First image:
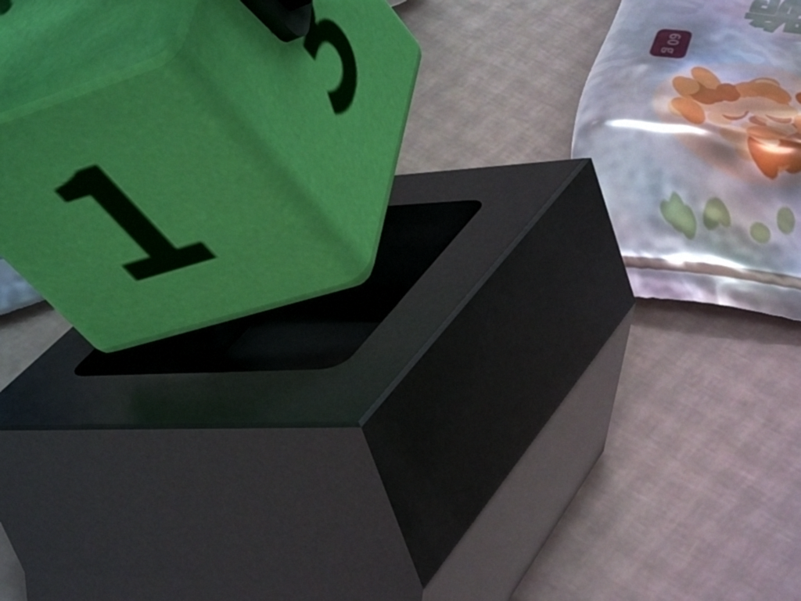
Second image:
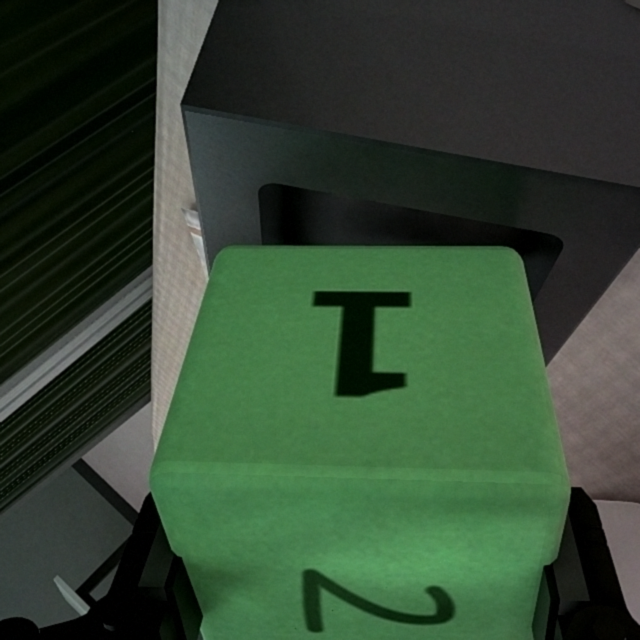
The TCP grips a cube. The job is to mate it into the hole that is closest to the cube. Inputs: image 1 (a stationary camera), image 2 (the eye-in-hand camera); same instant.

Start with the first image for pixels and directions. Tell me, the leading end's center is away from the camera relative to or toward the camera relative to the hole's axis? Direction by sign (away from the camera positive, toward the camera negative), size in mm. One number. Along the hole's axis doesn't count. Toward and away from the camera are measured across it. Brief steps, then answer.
The first image: leading end at (266, 202), hole at (280, 284)
The second image: leading end at (371, 350), hole at (395, 287)
Let g be the gap along the axis, d the offset away from the first image's camera, and s the offset to the right in the first image
s ≈ 3.6 mm
In the first image it looks 17.9 mm out along the axis: 0.93 g + 0.38 d = 17.9
In the second image it looks -3.4 mm across the axis (right is positive): 0.61 d - 0.8 s = -3.4
Solving: g = 19.6 mm, d = -0.9 mm
Answer: -0.9
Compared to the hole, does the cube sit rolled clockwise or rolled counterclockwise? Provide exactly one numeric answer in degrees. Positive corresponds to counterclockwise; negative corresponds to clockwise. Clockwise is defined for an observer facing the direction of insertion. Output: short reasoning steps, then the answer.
Across its leading end, its midline runs from (138, 241) to (404, 160)
Matched to the hole, that would run from (146, 223) to (398, 179)
So it's rolled about 9° counterclockwise
Answer: 9
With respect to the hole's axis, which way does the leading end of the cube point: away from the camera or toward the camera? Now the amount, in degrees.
away, 14°
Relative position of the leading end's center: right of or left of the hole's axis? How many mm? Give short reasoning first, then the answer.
Leading end at (266, 202), hole at (280, 284)
Gap along the axis ≈ 19.7 mm
Pushed straight in, it lands at (296, 280)
Its miss has a component of 16.3 px right
Scale that way ≈ 4.52 px/mm
Offset = 16.3 / 4.52 = 3.6 mm
Answer: right, 3.6 mm
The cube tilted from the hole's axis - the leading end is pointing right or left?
right
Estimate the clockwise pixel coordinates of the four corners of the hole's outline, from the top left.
(59, 376), (232, 216), (496, 195), (339, 368)
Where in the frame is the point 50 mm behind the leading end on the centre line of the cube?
(127, 45)
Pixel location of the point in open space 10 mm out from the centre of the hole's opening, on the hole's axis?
(265, 245)
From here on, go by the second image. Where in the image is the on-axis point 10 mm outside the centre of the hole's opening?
(389, 318)
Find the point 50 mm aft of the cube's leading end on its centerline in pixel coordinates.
(365, 509)
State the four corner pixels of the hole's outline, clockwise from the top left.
(258, 179), (577, 238), (496, 366), (263, 321)
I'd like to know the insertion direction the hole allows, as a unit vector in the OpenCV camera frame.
[0.19, -0.87, 0.46]
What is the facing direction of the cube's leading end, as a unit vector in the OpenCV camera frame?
[0.08, -0.65, 0.75]
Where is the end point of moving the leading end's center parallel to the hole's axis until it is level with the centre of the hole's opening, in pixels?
(382, 287)
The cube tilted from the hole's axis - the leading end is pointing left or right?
left
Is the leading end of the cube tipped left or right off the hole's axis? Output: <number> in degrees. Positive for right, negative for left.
-6
